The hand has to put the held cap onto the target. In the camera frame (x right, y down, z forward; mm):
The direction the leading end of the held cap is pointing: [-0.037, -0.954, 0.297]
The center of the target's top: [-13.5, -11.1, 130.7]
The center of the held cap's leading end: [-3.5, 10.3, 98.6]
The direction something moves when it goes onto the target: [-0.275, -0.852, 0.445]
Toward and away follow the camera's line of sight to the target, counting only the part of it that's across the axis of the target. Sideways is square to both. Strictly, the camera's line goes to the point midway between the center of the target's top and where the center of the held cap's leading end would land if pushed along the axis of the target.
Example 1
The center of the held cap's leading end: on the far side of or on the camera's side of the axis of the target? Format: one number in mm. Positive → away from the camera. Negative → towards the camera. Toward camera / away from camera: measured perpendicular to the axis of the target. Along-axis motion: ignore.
-18.5
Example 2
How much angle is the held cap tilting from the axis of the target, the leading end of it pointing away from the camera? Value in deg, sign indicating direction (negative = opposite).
-9.7
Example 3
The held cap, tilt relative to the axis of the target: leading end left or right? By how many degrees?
Right, 14.2°
